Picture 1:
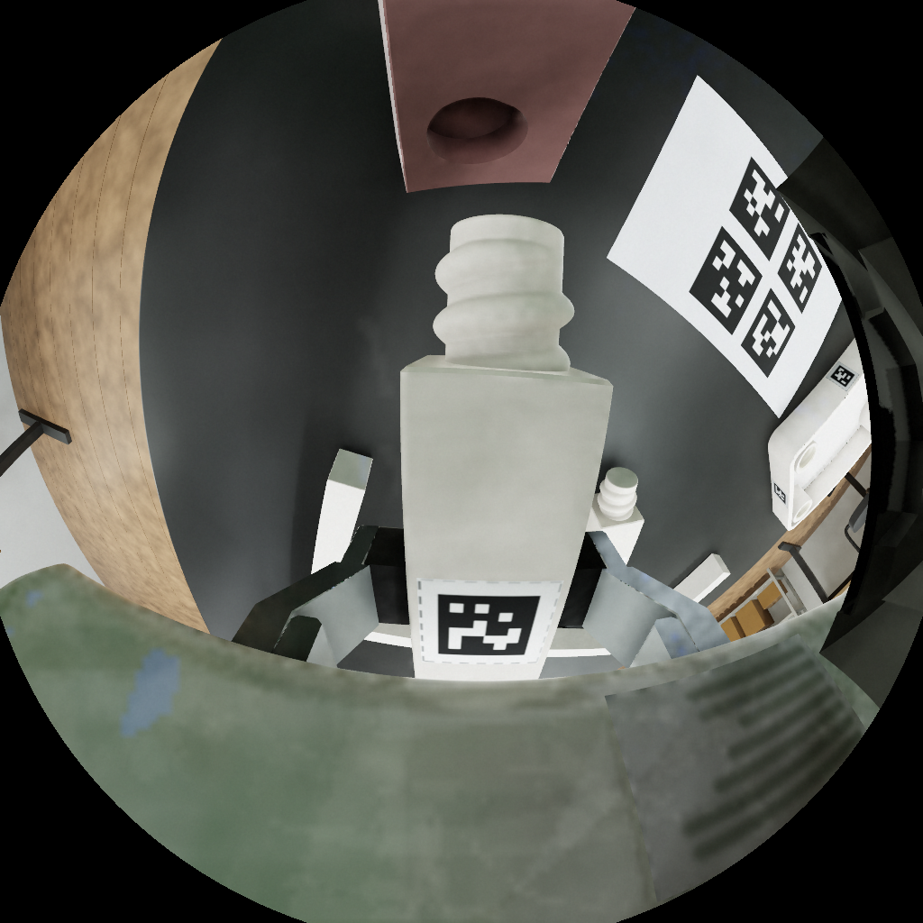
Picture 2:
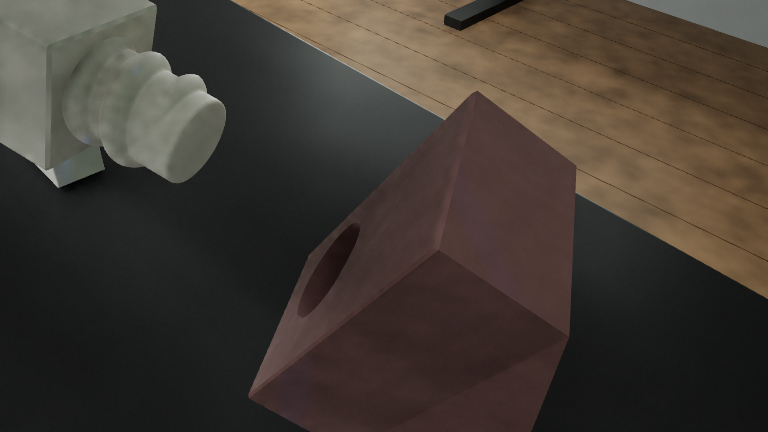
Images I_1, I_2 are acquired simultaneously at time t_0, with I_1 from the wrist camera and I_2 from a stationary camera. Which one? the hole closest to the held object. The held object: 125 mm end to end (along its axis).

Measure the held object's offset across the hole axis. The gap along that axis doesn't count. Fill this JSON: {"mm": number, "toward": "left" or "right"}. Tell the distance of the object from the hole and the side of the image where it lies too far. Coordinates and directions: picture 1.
{"mm": 1, "toward": "left"}
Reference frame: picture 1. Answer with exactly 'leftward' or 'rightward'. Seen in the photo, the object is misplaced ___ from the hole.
leftward
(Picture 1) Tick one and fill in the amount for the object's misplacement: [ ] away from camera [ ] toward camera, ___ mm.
Toward camera, 9 mm
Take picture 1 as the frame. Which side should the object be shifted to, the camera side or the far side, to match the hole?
The far side, 9 mm.
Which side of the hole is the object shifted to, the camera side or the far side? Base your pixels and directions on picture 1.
The camera side, 9 mm.
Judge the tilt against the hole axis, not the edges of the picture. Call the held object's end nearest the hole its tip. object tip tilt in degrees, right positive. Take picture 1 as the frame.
17
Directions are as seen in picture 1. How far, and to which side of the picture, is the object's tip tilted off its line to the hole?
17° to the right
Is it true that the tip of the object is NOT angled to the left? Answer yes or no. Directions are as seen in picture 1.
yes
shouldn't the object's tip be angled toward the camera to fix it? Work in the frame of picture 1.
no
